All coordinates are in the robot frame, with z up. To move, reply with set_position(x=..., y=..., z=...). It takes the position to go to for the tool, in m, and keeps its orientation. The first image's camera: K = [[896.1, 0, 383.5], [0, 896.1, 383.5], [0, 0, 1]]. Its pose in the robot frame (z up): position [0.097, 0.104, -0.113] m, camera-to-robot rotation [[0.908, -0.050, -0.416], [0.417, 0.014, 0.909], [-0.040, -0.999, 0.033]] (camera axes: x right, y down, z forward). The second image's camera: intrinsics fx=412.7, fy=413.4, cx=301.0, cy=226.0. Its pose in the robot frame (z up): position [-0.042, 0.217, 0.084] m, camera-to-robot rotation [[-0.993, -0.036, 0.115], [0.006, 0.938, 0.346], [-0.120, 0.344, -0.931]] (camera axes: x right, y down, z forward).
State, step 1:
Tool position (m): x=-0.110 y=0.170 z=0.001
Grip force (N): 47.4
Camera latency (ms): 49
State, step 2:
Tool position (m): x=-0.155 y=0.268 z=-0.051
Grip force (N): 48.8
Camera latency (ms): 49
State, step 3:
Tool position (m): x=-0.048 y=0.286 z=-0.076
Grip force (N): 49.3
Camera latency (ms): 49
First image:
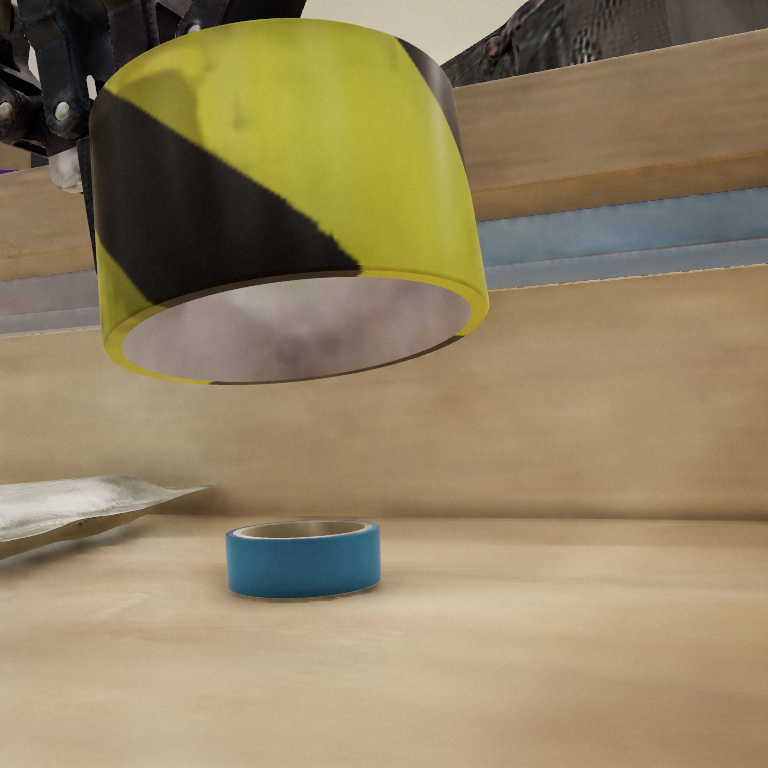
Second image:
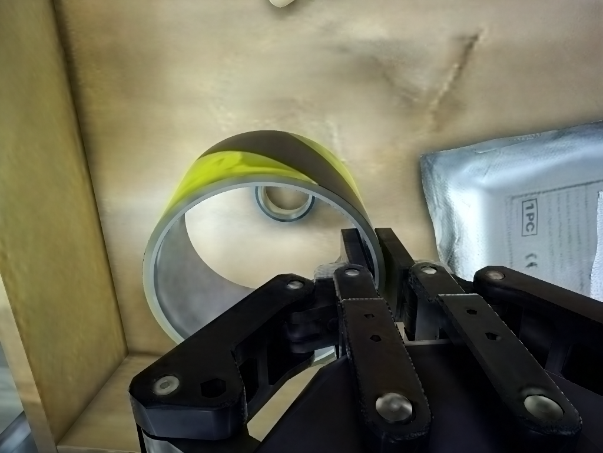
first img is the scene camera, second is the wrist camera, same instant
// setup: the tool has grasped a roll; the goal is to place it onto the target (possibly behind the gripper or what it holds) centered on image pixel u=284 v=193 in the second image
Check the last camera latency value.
49 ms

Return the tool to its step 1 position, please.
set_position(x=-0.110, y=0.170, z=0.001)

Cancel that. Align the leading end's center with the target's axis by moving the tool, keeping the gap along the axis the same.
set_position(x=-0.048, y=0.284, z=-0.076)
